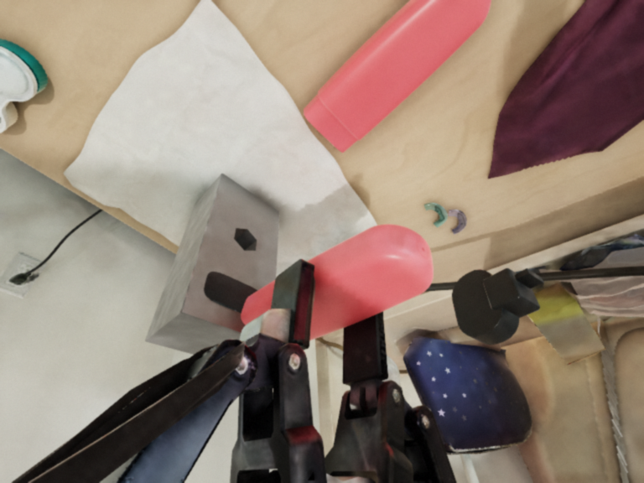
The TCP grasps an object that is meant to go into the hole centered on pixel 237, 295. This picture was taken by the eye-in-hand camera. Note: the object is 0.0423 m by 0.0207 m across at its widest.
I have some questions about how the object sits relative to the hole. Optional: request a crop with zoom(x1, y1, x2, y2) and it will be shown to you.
zoom(120, 93, 510, 483)
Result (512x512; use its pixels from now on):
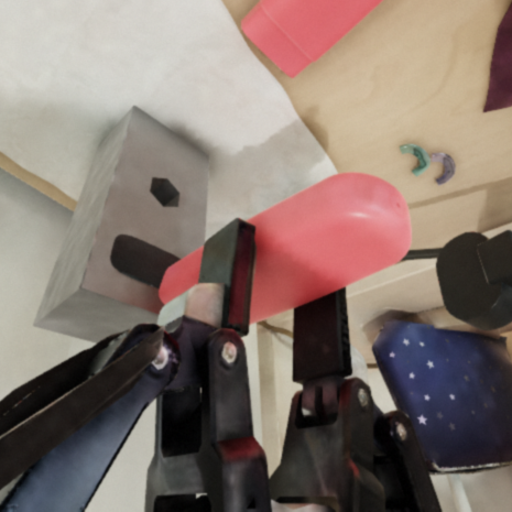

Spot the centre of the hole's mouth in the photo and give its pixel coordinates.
(153, 265)

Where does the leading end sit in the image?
(201, 299)

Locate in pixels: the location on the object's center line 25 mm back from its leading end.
(233, 283)

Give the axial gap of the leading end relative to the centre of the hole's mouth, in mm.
11.7

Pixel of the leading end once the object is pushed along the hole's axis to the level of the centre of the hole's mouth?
(186, 308)

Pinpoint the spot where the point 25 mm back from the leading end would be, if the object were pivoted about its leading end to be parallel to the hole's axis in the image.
(239, 277)

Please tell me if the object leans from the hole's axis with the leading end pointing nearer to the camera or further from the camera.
further

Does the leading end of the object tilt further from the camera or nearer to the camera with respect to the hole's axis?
further

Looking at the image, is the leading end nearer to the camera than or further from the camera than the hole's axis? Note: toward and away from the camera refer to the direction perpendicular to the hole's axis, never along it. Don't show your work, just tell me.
further

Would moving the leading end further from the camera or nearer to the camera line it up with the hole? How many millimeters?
2.7 mm nearer

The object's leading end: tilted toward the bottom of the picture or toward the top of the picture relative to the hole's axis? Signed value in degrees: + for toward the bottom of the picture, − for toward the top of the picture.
-1

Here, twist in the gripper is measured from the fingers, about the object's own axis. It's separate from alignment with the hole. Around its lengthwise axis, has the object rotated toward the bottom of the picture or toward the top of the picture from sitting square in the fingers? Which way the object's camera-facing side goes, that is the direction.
up

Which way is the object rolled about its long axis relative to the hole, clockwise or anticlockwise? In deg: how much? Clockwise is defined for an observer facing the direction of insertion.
7 degrees clockwise

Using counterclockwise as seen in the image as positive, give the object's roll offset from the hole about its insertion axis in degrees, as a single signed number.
-7

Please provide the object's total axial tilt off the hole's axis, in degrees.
12
